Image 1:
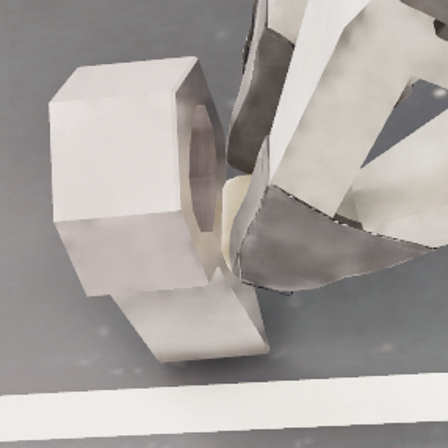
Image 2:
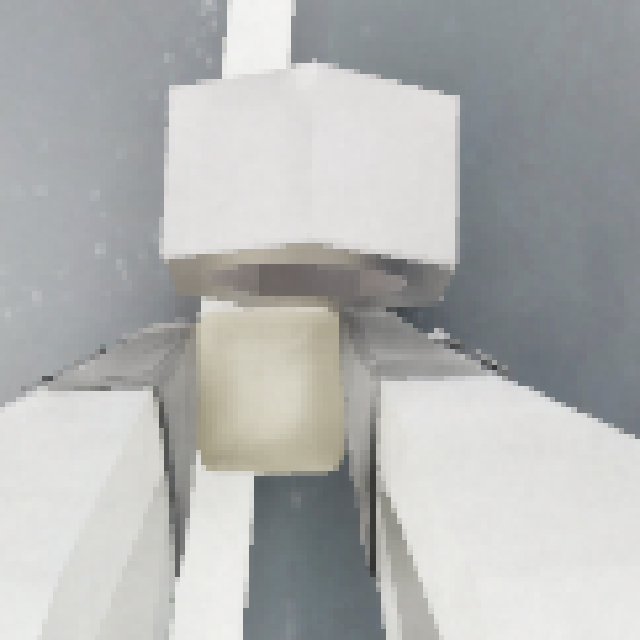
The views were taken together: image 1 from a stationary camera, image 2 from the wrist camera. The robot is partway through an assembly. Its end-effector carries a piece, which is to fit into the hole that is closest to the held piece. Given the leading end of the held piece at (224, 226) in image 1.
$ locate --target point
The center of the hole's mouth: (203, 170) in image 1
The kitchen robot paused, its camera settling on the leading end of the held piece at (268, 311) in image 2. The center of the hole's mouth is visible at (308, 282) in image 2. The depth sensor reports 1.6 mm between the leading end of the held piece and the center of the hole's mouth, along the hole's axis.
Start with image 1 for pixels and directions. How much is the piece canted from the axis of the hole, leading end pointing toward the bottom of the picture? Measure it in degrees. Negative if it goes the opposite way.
3
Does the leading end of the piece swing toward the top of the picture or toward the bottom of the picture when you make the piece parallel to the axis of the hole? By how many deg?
Up, 3°
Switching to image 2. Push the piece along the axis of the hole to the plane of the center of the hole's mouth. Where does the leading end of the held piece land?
(268, 297)
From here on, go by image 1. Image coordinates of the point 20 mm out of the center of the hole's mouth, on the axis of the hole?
(342, 157)
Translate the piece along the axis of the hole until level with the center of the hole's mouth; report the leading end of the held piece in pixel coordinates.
(214, 227)
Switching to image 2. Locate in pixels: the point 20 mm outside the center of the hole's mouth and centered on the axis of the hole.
(301, 476)
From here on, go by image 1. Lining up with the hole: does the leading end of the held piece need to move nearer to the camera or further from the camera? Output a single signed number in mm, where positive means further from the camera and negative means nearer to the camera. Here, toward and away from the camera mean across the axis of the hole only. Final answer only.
-3.1
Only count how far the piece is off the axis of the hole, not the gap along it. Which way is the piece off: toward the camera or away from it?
Away from the camera, 3.1 mm.
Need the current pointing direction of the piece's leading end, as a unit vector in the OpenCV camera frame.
[-0.99, 0.13, 0.03]
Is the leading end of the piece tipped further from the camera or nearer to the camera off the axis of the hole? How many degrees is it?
Nearer, 3°
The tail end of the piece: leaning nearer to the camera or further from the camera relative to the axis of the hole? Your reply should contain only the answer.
Further
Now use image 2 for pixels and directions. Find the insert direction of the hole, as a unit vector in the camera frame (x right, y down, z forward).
[0.04, -0.97, 0.26]
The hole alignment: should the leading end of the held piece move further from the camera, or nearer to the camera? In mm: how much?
Nearer, 7.9 mm
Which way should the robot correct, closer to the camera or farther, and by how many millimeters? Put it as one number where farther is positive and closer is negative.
-7.9 mm
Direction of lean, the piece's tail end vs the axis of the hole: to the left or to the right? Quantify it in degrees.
Right, 4°
